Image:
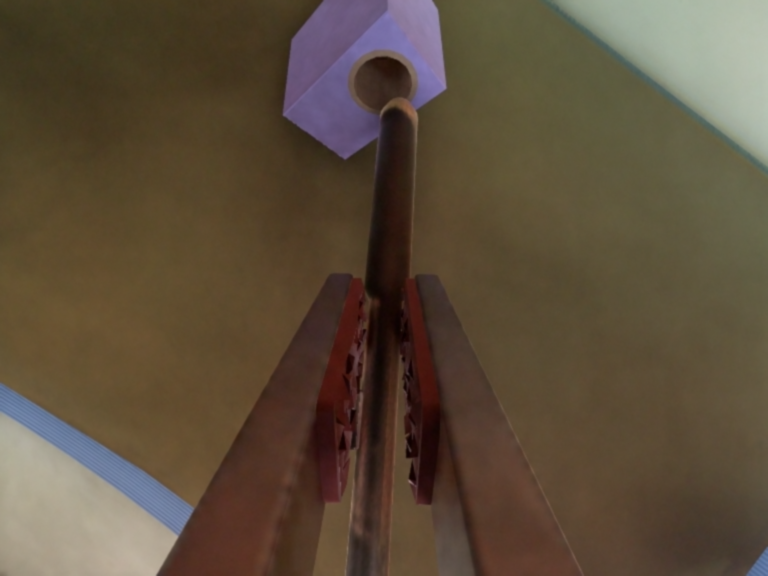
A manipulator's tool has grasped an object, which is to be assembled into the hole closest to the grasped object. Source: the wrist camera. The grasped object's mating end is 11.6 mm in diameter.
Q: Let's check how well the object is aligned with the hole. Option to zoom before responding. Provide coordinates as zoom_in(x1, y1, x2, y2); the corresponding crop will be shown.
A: zoom_in(290, 10, 530, 250)
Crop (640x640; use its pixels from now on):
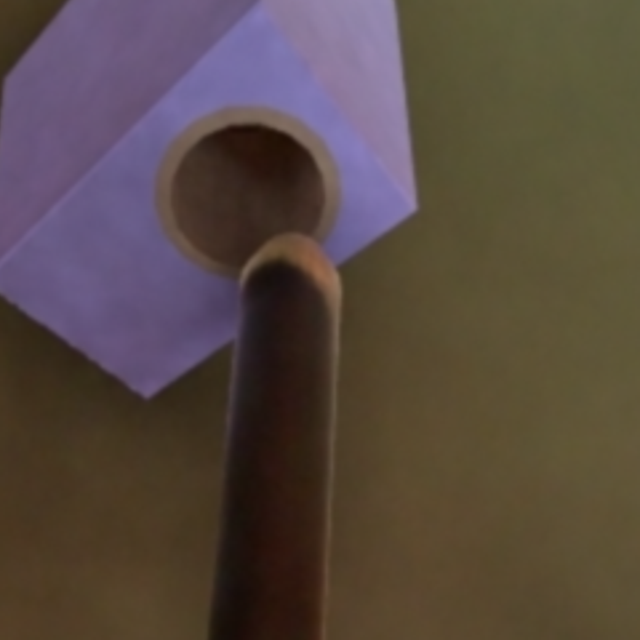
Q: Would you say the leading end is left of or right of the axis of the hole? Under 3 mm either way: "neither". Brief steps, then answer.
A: Leading end at [291, 261], hole at [248, 201]
Gap along the axis ≈ 3.3 mm
Pushed straight in, it lands at [291, 240]
Its miss has a component of 41.8 px right
Scale that way ≈ 8.67 px/mm
Offset = 41.8 / 8.67 = 4.8 mm
So: Right
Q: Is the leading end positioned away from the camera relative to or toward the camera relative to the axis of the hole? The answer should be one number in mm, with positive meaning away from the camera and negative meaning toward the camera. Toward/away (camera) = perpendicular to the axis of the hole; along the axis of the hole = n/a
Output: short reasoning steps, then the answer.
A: Leading end at [291, 261], hole at [248, 201]
Gap along the axis ≈ 3.3 mm
Pushed straight in, it lands at [291, 240]
Its miss has a component of 41.4 px away from the camera
Scale that way ≈ 7.86 px/mm
Offset = 41.4 / 7.86 = 5.3 mm
So: 5.3
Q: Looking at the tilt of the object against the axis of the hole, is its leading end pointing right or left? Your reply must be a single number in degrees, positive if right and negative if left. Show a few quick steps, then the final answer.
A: Leading end at [291, 261]
30 mm back along its center line: [276, 478]
If it were straight, that would be at [300, 476]
The difference has a component of 23.9 px left
At about 9.5 px/mm, that's 23.9 / 9.5 = 2.5 mm
Its back end leans asin(2.5 / 30) = 5° that way, so its leading end points right
So: 5
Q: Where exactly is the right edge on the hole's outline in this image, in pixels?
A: [326, 197]
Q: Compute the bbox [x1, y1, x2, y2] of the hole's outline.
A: [170, 123, 324, 267]
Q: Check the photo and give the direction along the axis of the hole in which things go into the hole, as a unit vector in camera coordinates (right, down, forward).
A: [-0.01, -0.94, 0.33]
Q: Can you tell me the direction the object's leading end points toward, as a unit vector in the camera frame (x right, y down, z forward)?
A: [0.07, -0.94, 0.32]
